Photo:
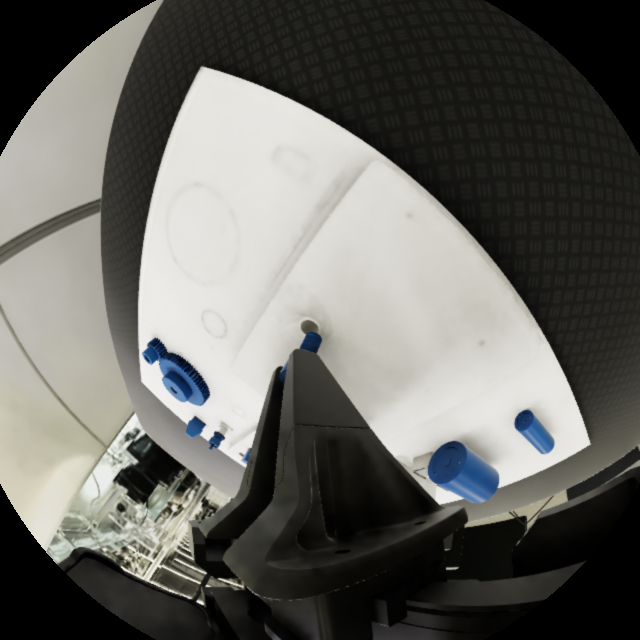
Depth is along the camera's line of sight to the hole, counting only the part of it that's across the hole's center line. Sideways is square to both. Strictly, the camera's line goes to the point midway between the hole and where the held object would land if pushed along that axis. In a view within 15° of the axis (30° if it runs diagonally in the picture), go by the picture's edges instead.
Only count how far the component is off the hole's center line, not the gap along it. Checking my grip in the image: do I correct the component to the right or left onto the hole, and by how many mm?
Left, 4.2 mm
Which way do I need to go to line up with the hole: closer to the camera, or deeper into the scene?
Closer to the camera.
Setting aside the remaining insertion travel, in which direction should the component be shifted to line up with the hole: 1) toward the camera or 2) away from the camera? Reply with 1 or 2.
1
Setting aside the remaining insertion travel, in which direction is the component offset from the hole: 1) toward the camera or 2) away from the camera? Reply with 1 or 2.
2
